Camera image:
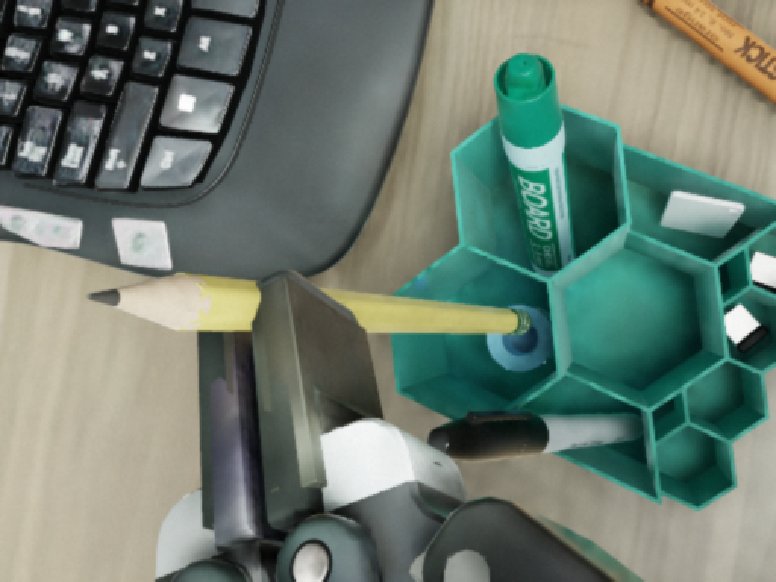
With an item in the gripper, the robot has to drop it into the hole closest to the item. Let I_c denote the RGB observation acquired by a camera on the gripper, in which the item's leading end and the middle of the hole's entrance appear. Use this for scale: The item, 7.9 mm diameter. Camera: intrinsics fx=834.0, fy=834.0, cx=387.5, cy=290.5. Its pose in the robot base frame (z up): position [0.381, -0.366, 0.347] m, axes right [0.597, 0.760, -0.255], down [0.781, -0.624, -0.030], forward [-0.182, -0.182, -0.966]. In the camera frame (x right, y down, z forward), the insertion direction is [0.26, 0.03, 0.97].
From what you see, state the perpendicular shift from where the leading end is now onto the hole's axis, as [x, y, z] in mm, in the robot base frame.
[1.7, -7.8, 0.0]
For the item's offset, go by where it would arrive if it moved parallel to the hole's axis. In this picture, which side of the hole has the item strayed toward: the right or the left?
It has strayed toward the right.
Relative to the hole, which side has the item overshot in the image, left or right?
Right
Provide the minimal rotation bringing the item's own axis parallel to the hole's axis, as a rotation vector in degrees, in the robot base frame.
[-7, 7, 0]
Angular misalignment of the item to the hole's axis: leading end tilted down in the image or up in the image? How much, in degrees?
1.3° down
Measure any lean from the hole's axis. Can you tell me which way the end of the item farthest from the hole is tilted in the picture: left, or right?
Left
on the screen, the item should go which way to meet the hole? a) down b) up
a
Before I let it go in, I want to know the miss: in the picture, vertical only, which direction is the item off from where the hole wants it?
Up
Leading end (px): (519, 322)
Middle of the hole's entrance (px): (519, 338)
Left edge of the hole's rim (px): (501, 338)
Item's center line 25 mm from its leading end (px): (495, 320)
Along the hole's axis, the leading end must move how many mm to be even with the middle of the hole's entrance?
Unclear from nearly end-on: probably 22 to 54 mm. A look from the side would settle it.
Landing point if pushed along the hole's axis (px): (533, 321)
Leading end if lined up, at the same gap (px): (503, 342)
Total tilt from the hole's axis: 9.8°
